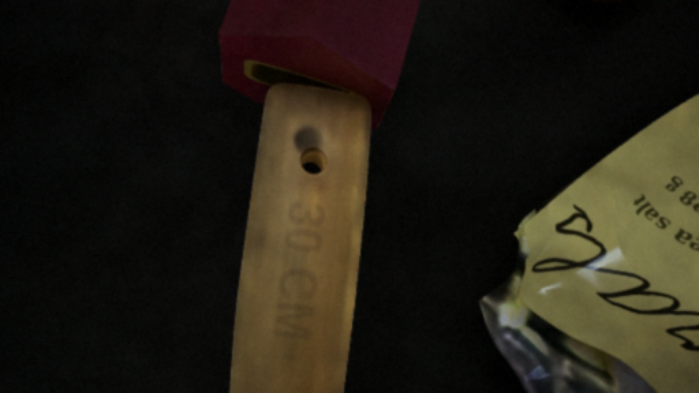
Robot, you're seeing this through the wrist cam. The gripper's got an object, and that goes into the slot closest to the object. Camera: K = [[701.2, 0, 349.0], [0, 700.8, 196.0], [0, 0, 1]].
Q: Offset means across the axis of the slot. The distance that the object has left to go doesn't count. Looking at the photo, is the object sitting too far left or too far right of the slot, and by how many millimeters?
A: Too far right, 4.3 mm
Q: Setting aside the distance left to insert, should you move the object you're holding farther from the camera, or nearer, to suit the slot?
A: Farther
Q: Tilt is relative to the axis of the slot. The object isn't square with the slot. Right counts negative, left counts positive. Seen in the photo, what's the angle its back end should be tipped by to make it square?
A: 10°
